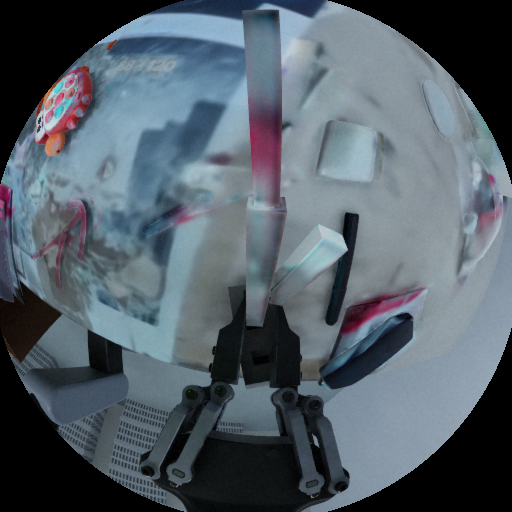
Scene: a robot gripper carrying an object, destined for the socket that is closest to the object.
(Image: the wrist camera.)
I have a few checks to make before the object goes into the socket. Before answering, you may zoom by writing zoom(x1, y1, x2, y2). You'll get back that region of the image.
zoom(210, 250, 310, 350)
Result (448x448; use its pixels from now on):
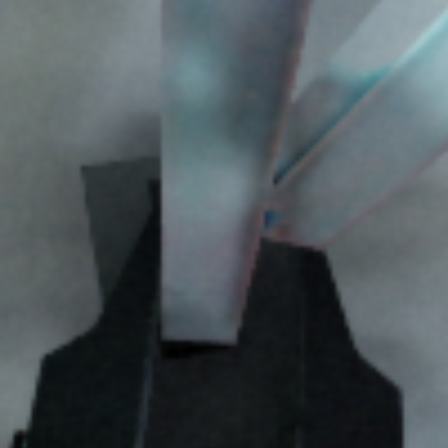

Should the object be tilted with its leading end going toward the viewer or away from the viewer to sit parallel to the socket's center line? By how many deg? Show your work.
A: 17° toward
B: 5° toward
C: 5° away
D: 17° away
If it were straight, the object would be seen about 25° from end-on
It's seen about 20° from end-on
Its tail end leans 25 - 20 = 5° toward the viewer, so its leading end points away from the viewer
So: B

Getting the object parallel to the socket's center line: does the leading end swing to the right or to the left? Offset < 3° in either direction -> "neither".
neither

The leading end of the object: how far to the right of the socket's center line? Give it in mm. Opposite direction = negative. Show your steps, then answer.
Leading end at x=200, y=317, socket at x=199, y=324
Gap along the axis ≈ 1.6 mm
Pushed straight in, it lands at x=200, y=321
Its miss has a component of 0.6 px to the right
Scale that way ≈ 6.45 px/mm
Offset = 0.6 / 6.45 = 0.1 mm
So: 0.1

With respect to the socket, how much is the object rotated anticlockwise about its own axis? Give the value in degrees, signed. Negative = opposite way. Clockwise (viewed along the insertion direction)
-14

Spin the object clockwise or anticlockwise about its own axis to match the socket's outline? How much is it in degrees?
Anticlockwise, 14°

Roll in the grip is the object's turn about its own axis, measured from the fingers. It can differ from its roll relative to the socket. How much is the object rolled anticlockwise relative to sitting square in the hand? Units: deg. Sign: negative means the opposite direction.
3

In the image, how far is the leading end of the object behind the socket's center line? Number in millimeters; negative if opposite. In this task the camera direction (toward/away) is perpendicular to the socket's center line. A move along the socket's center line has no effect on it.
0.5

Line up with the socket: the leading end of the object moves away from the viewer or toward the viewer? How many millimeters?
Toward, 0.5 mm

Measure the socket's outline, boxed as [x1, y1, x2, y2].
[151, 290, 248, 360]

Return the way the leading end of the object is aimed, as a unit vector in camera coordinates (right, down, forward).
[-0.02, 0.65, 0.76]

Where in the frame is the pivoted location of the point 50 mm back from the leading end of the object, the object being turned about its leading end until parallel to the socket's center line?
x=215, y=113
